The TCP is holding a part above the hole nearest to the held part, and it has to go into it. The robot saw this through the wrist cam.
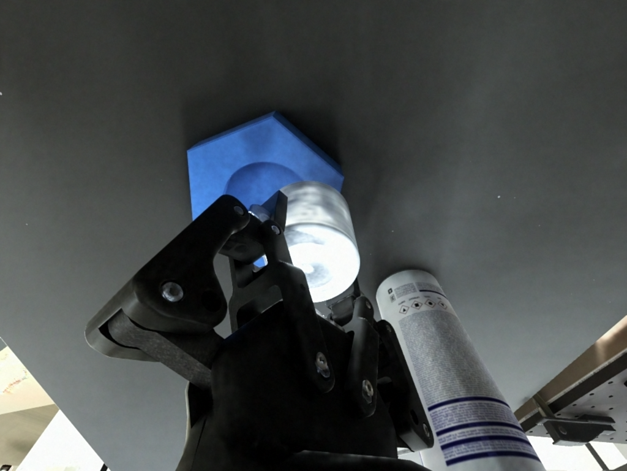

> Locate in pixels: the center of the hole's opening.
(264, 204)
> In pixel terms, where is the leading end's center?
(304, 219)
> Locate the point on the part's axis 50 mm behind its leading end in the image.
(303, 269)
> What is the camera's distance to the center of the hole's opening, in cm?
18.9 cm
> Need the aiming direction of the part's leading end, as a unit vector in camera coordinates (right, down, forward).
[-0.01, -0.59, 0.80]
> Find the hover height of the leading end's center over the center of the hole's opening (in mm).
5 mm
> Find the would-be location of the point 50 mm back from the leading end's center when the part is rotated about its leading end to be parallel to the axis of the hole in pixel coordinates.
(302, 265)
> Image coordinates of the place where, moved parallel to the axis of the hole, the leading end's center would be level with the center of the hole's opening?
(304, 216)
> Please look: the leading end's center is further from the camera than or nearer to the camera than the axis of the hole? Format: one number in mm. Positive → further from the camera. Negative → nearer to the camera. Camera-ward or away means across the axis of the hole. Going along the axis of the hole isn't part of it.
3
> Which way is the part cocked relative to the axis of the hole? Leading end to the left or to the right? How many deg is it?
left, 1 degree
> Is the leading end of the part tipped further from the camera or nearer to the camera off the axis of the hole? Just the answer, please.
nearer
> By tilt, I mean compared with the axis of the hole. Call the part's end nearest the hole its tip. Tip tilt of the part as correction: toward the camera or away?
As correction, the tip should be tilted 3° away from the camera.
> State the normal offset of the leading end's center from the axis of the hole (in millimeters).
29 mm
